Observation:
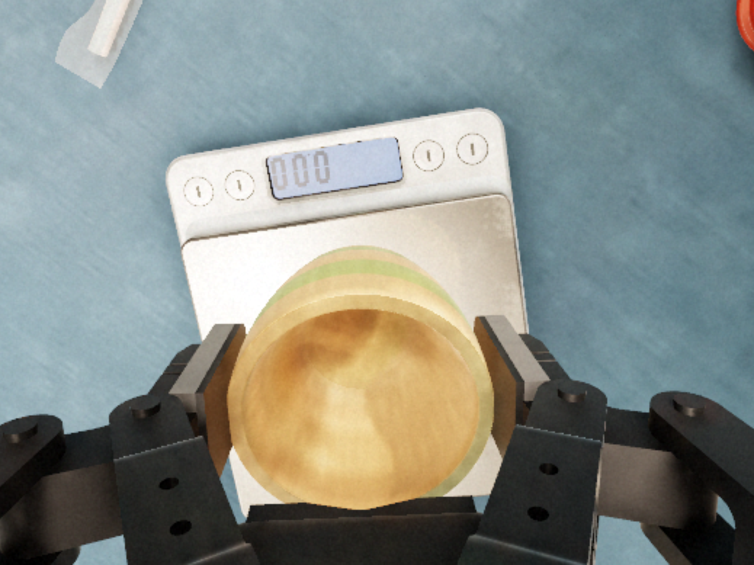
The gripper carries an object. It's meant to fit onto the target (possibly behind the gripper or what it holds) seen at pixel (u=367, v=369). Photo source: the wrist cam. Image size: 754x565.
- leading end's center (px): (361, 320)
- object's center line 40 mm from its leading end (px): (362, 401)
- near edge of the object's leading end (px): (376, 244)
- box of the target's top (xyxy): [175, 190, 547, 523]
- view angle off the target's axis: 27°
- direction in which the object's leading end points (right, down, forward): [-0.04, -0.30, 0.95]
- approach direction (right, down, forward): [0.05, -0.21, 0.98]
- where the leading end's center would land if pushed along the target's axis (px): (362, 312)
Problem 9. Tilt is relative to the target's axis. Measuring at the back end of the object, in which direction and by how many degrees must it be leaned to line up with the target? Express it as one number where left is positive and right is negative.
+6°
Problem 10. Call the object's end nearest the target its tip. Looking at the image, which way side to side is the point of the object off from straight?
Left
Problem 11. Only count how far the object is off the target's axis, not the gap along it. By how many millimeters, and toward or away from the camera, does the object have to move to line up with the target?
17.8 mm away from the camera.
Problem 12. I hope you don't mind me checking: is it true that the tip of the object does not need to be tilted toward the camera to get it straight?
Yes
